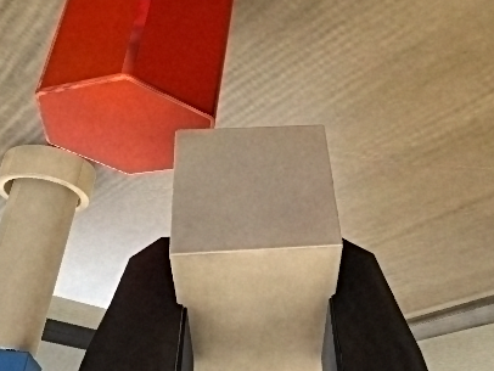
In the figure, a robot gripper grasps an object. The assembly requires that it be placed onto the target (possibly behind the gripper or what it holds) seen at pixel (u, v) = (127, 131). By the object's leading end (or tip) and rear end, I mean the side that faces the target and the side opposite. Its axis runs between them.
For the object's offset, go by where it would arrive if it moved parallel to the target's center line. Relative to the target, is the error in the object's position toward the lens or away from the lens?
Away from the lens
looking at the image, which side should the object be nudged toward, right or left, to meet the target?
left
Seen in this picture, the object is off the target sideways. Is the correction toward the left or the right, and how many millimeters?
Toward the left, 31 mm
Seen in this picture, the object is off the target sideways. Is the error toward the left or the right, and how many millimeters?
Toward the right, 31 mm
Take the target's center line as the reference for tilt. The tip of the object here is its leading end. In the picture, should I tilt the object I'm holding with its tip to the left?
No
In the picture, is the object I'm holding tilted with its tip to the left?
Yes
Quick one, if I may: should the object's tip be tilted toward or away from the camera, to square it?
Toward
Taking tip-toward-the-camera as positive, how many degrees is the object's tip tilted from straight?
-13 degrees
